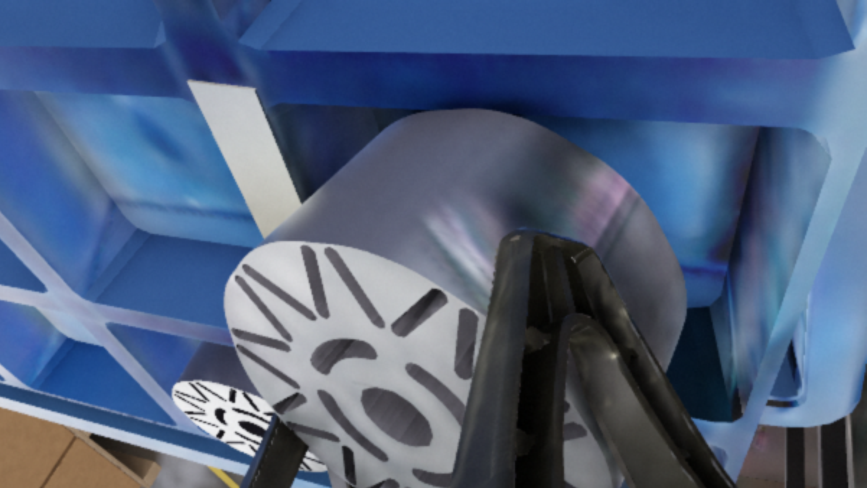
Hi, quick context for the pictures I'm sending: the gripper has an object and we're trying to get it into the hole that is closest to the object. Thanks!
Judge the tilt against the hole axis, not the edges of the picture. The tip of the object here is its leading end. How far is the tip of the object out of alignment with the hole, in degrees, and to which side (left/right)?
12 degrees, right
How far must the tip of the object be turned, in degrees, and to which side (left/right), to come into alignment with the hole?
12 degrees, left
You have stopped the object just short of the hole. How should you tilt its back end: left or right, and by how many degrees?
Right, 12°
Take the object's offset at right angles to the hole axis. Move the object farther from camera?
Yes
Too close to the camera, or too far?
Too close.
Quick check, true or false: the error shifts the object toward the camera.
True
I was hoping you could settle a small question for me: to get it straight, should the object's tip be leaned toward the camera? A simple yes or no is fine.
Yes
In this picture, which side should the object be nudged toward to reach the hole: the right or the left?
It should be nudged toward the right.
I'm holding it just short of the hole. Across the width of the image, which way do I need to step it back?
To the right.
